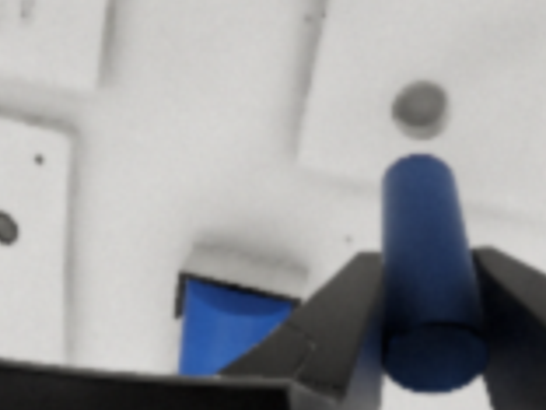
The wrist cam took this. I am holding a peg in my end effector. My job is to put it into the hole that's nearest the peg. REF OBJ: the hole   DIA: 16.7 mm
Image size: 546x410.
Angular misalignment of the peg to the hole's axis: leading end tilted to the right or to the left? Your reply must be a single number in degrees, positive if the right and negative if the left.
0.7

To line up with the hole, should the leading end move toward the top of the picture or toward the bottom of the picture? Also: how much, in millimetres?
Up, 5.2 mm

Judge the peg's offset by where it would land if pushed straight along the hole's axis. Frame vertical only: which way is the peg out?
Toward the bottom

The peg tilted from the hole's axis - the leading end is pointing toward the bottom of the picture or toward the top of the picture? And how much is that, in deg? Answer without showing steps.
Up, 10.9°

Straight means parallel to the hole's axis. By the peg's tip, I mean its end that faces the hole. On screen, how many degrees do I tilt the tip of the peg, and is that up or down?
10.9°, down

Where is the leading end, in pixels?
(418, 185)

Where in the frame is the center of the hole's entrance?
(422, 110)

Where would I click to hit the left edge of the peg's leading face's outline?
(380, 185)

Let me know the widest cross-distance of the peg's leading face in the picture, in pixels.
76 px

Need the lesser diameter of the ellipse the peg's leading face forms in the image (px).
65 px

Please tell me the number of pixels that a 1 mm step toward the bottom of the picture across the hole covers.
3.5

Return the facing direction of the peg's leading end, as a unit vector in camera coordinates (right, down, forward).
[0.03, -0.42, 0.91]

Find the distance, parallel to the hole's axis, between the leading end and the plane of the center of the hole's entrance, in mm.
Can't tell exactly from nearly end-on: probably 36 to 54 mm. A side view would settle it.

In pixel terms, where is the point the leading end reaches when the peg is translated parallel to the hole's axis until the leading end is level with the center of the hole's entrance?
(406, 129)
